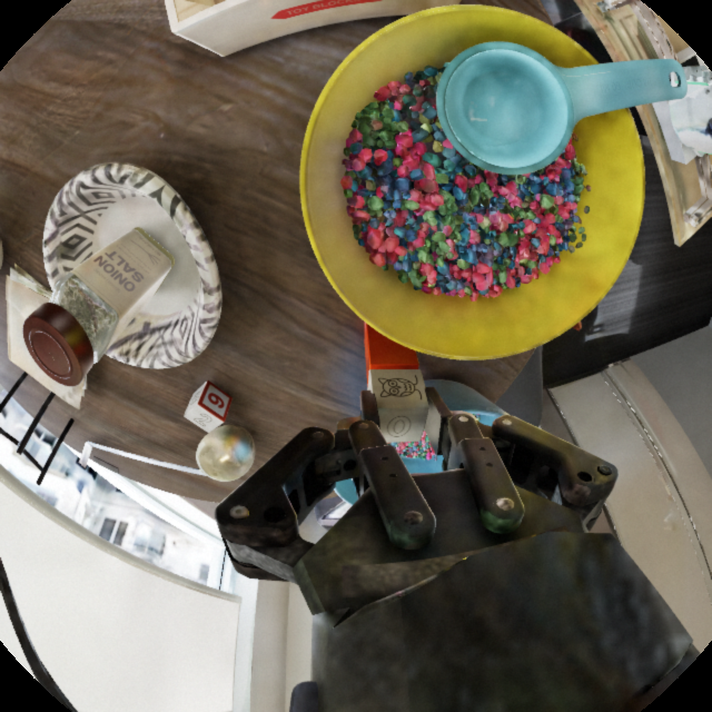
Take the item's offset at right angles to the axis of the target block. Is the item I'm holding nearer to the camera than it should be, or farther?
It's farther than it should be.
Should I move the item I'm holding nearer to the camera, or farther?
I should move it nearer.
